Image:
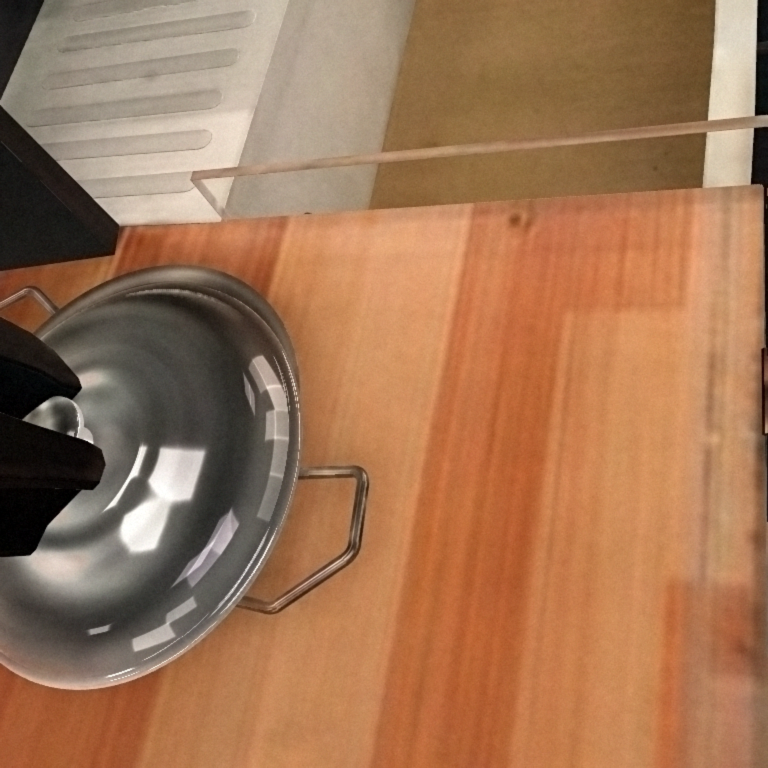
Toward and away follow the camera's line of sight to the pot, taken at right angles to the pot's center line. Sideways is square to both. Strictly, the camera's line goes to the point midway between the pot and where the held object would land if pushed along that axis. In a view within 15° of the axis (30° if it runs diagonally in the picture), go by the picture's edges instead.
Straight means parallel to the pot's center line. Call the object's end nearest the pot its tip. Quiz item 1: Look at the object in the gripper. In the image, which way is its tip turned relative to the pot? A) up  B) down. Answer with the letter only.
A
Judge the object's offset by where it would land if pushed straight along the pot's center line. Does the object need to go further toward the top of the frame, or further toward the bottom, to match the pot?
Further toward the top
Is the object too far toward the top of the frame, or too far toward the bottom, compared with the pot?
Too far toward the bottom
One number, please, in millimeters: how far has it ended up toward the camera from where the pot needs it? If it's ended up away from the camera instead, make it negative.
+17.5 mm
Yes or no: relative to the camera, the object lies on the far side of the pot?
No
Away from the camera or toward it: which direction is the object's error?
Toward the camera.
